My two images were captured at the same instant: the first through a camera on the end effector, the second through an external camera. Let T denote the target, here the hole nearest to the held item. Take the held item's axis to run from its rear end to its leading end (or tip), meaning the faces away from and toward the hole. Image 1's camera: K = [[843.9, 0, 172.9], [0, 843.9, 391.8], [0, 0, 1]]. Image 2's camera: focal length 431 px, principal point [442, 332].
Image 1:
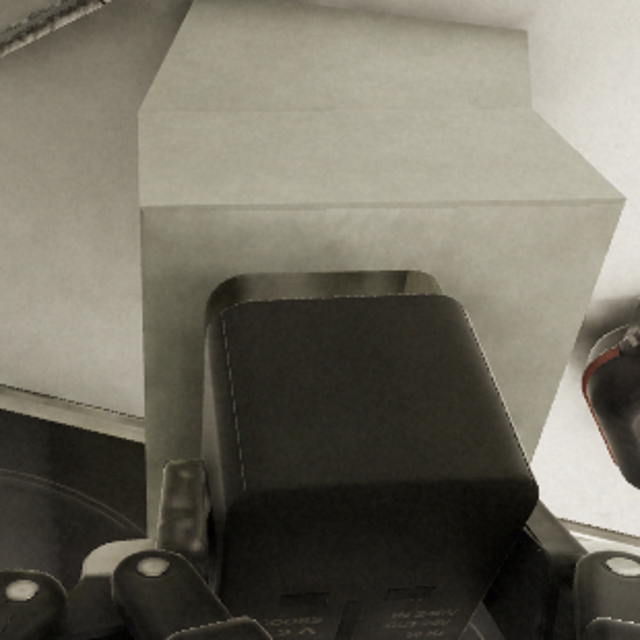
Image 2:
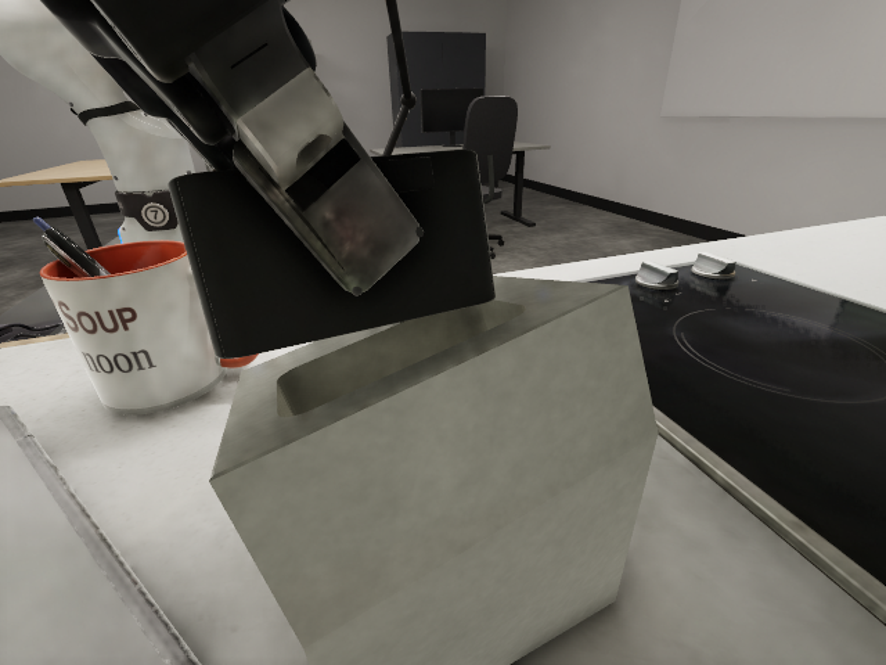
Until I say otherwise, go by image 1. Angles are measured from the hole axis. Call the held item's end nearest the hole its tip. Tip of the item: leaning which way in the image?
Right
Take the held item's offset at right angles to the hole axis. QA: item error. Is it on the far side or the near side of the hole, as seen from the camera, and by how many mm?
Near side, 8.2 mm
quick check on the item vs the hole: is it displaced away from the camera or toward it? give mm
toward the camera, 8.2 mm
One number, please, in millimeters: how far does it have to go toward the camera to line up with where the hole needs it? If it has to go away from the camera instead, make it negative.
-8.2 mm
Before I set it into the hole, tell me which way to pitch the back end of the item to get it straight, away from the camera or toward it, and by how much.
Toward the camera by 10°
